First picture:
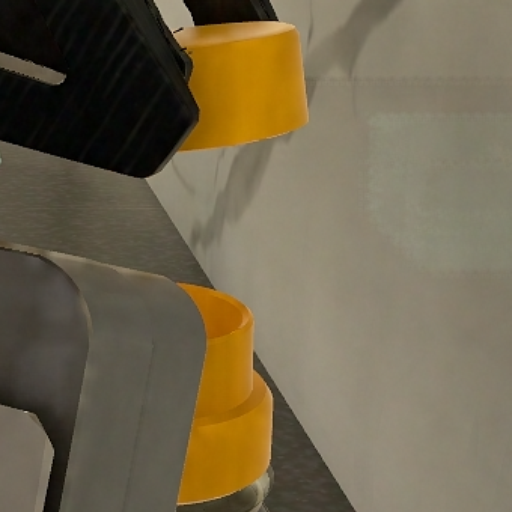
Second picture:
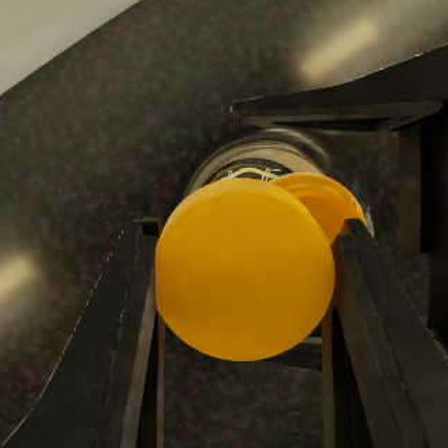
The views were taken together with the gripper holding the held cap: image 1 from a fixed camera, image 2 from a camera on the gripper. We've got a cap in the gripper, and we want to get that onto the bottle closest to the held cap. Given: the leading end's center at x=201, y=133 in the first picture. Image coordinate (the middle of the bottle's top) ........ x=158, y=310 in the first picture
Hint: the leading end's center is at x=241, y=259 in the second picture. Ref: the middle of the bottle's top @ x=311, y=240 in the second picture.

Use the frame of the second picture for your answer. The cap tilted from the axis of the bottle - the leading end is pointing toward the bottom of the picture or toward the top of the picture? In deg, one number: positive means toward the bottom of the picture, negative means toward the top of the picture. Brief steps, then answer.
Leading end at x=241, y=259
10 mm back along its center line: x=243, y=276
If it were straight, that would be at x=243, y=265
The difference has a component of 11.5 px toward the bottom of the picture
At about 6.25 px/mm, that's 11.5 / 6.25 = 1.8 mm
Its back end leans asin(1.8 / 10) = 10° that way, so its leading end points toward the top of the picture
So: -10
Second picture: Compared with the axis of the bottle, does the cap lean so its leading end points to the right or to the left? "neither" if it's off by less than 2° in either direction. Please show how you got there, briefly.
Leading end at x=241, y=259
10 mm back along its center line: x=243, y=276
If it were straight, that would be at x=243, y=265
The difference has a component of 0.0 px to the right
At about 6.4 px/mm, that's 0.0 / 6.4 = 0.0 mm
Its back end leans asin(0.0 / 10) = 0° that way
So: neither
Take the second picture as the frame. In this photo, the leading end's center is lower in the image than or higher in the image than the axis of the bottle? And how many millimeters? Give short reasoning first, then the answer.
Leading end at x=241, y=259, bottle at x=311, y=240
Gap along the axis ≈ 19.9 mm
Pushed straight on, it lands at x=238, y=250
Its miss has a component of 9.3 px toward the bottom of the picture
Scale that way ≈ 4.61 px/mm
Offset = 9.3 / 4.61 = 2.0 mm
So: 2.0 mm lower
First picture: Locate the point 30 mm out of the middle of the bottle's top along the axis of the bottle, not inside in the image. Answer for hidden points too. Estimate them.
x=167, y=77
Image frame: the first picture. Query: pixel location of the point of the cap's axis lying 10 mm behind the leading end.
x=192, y=57
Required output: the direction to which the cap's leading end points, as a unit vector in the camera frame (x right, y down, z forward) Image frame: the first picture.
[0.11, 0.93, 0.35]
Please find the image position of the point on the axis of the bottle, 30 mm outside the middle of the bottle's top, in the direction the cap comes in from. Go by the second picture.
x=342, y=250
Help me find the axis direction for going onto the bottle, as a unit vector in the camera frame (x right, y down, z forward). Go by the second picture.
[-0.06, 0.20, 0.98]
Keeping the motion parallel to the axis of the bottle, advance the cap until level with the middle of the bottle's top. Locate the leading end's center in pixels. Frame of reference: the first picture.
x=194, y=274
